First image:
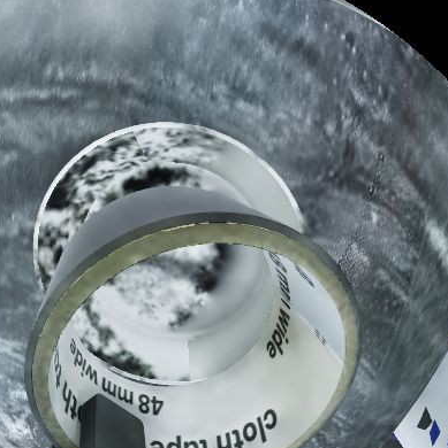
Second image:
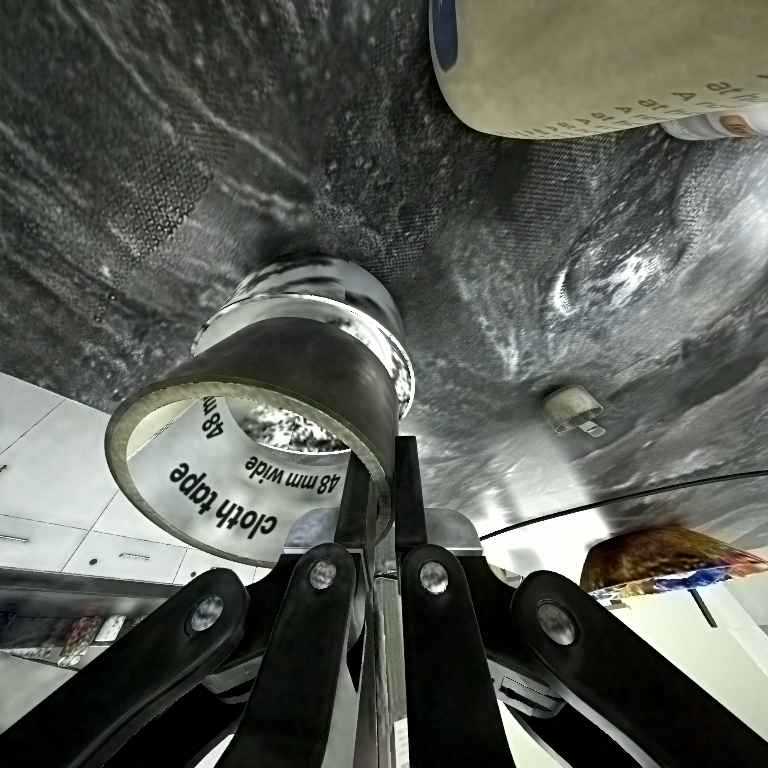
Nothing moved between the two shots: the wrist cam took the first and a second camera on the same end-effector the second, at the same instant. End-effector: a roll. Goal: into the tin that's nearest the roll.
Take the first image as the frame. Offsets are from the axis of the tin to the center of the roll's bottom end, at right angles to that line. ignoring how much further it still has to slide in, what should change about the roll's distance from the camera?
make it closer
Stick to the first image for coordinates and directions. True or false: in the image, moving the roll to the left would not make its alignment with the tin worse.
True
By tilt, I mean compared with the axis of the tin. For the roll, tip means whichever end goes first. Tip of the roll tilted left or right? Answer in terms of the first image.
Left
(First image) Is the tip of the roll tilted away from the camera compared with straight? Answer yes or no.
no
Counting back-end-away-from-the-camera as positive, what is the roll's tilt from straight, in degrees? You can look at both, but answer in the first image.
3 degrees
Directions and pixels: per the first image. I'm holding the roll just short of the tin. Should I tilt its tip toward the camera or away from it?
Away from the camera.
